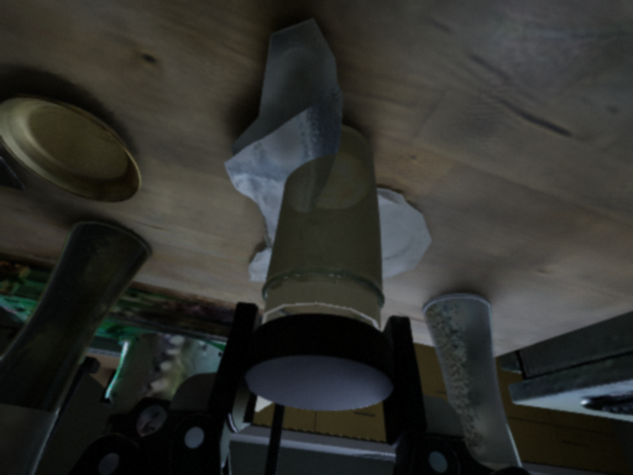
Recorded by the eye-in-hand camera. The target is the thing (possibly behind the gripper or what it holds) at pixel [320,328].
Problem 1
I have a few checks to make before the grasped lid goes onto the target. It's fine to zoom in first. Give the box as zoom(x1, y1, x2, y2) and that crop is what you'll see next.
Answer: zoom(200, 225, 450, 475)
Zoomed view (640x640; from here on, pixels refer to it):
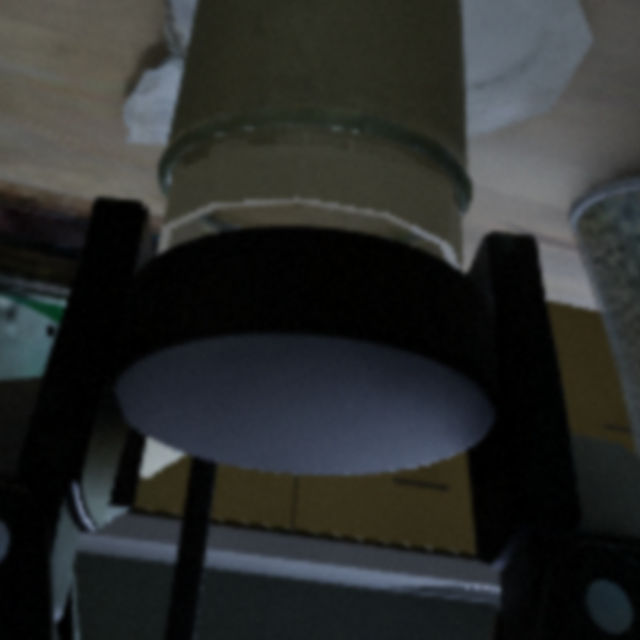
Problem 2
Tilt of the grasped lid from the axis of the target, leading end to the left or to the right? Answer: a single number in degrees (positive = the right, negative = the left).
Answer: -1
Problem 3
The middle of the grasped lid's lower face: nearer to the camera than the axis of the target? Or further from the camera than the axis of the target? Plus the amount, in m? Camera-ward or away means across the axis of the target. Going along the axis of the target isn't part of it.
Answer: 0.000 m
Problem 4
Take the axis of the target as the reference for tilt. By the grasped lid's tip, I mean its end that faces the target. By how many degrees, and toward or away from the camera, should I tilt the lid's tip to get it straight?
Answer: 8 degrees, toward the camera.
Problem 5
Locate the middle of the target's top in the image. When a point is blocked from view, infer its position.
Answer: x=307, y=265
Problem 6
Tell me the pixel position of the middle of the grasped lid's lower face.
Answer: x=306, y=318
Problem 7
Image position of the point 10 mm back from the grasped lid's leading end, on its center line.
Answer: x=302, y=390
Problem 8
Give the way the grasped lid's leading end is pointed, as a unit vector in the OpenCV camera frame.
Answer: [0.06, -0.70, 0.71]
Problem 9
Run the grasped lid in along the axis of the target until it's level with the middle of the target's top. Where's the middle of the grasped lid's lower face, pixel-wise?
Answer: x=311, y=266
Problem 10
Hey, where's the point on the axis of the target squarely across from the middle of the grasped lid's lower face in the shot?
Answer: x=302, y=317
